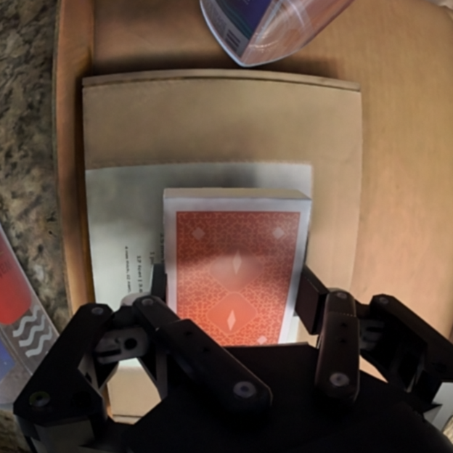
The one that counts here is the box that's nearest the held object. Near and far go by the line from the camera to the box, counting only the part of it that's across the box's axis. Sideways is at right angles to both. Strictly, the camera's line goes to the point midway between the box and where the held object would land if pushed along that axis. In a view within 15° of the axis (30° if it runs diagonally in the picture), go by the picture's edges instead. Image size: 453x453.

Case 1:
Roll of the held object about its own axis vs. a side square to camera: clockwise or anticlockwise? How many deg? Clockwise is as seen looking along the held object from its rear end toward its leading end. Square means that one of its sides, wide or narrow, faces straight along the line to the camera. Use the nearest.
20 degrees clockwise
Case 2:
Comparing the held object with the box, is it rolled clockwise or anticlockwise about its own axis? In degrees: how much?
1 degree clockwise
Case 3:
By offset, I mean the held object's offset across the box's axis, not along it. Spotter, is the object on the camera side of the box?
Yes
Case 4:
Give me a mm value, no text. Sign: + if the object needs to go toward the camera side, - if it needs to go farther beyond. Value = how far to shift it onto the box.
-8
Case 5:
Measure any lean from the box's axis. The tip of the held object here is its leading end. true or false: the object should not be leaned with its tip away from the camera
false
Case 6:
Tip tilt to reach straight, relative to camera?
9° away from the camera.
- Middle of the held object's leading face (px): (228, 274)
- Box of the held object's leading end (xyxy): [164, 187, 298, 342]
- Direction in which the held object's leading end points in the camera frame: [0.02, -0.41, 0.91]
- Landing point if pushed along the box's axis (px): (225, 265)
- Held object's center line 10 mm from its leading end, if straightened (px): (230, 280)
